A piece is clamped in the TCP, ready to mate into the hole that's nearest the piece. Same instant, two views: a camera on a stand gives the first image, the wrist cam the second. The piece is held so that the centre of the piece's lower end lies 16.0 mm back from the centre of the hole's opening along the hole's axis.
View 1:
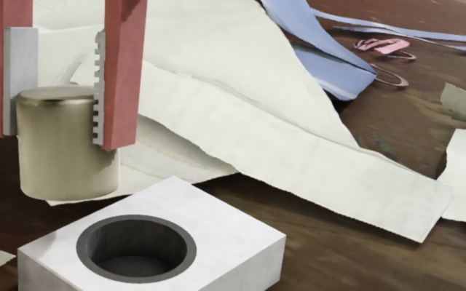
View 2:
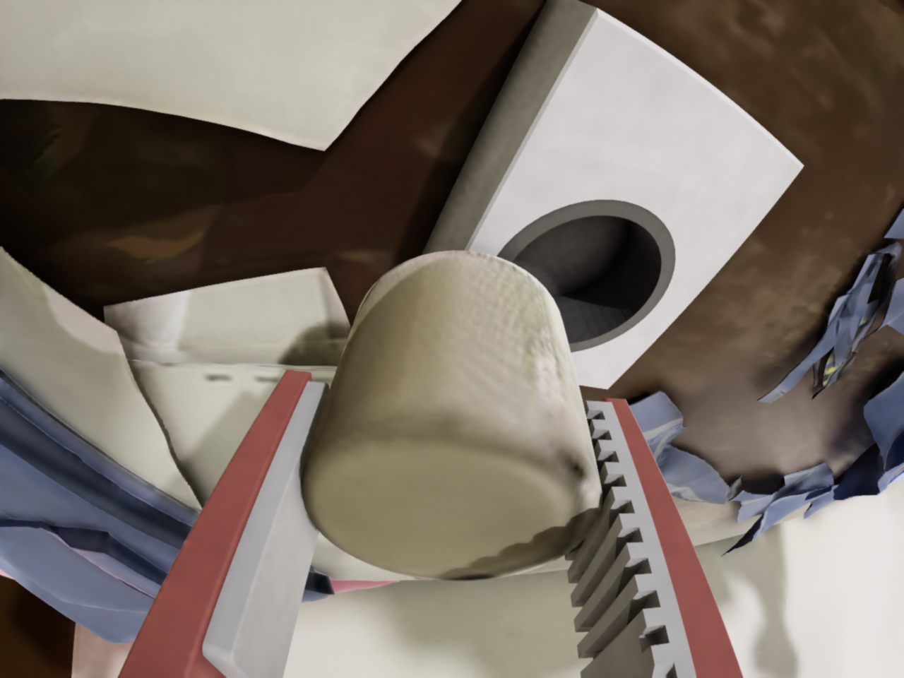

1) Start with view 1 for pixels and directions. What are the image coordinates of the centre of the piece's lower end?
[71, 188]
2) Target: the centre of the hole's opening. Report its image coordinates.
[136, 246]
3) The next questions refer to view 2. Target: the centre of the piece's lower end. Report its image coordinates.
[458, 341]
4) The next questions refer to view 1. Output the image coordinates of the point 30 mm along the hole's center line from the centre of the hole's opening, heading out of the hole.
[140, 179]
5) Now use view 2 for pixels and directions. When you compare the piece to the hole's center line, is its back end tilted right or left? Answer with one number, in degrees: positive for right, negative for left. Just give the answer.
-5
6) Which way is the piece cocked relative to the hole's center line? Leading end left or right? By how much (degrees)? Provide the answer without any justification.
right, 5 deg
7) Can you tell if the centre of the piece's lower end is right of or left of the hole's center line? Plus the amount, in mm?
left, 27 mm
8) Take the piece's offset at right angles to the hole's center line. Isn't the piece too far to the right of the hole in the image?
No
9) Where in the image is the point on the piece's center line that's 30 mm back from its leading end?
[451, 477]
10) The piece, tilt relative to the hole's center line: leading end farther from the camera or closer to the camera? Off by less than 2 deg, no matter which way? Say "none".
farther
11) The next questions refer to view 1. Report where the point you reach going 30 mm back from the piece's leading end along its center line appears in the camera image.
[68, 112]
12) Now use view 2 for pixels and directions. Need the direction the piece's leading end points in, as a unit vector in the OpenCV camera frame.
[0.04, -0.60, 0.80]
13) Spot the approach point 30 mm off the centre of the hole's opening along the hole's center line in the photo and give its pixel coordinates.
[631, 398]
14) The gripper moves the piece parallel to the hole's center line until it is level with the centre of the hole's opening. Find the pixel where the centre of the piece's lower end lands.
[449, 282]
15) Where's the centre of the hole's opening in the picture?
[583, 287]
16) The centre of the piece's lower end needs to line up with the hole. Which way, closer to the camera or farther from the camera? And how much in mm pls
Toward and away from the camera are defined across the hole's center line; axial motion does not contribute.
farther, 14 mm
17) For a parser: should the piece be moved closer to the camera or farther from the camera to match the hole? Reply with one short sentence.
It should be moved farther from the camera.
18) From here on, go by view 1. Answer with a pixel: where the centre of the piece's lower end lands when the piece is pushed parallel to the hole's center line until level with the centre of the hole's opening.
[70, 222]
